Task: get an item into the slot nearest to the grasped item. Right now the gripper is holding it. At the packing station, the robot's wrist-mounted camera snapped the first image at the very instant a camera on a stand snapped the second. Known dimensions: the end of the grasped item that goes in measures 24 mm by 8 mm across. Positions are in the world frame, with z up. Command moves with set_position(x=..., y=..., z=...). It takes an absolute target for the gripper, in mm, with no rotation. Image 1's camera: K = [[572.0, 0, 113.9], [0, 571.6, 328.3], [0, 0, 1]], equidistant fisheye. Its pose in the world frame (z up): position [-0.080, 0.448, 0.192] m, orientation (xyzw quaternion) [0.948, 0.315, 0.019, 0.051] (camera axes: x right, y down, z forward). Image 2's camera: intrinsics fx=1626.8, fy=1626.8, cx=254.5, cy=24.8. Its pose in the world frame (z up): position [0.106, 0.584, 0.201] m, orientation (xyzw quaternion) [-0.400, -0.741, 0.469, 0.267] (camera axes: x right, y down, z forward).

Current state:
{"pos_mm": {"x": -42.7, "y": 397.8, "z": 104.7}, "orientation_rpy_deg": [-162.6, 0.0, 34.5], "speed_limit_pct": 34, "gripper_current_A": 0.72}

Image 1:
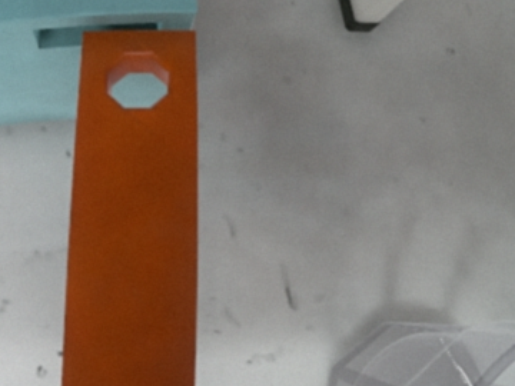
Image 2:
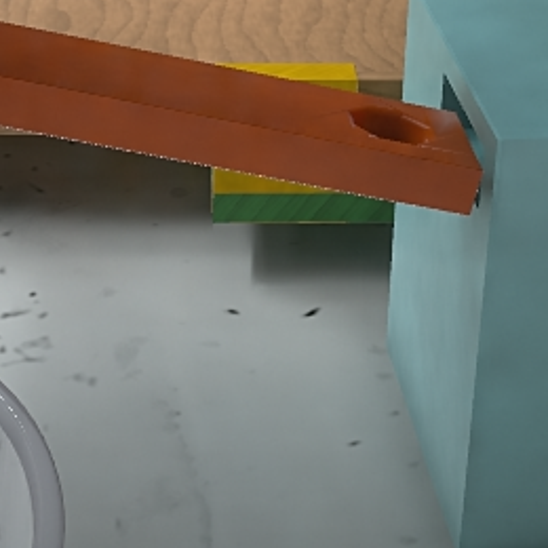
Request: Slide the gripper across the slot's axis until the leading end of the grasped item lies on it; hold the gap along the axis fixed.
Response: set_position(x=-49.6, y=392.0, z=104.1)
